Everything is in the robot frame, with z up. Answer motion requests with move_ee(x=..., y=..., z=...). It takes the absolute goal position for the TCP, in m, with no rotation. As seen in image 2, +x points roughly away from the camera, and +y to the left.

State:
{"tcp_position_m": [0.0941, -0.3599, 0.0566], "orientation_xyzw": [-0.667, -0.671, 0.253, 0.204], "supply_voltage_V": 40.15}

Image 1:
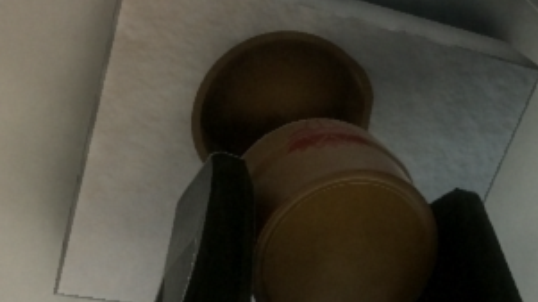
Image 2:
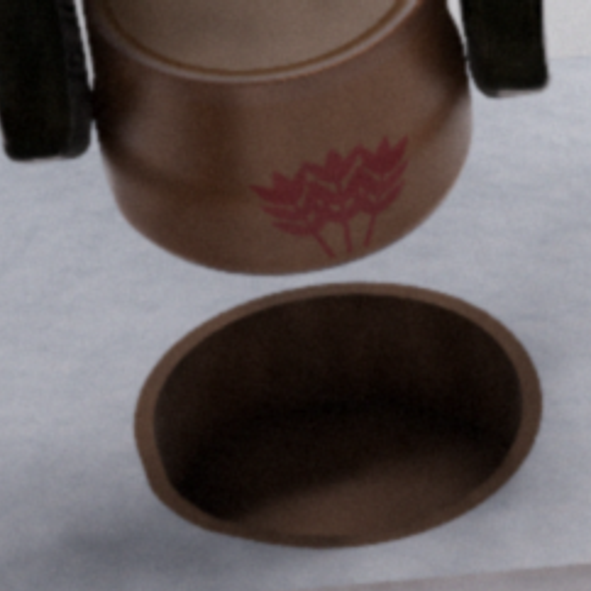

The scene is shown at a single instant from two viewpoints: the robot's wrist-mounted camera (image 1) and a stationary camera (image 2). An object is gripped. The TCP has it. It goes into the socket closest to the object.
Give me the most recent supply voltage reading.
40.15 V
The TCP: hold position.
move_ee(x=0.0941, y=-0.3599, z=0.0566)
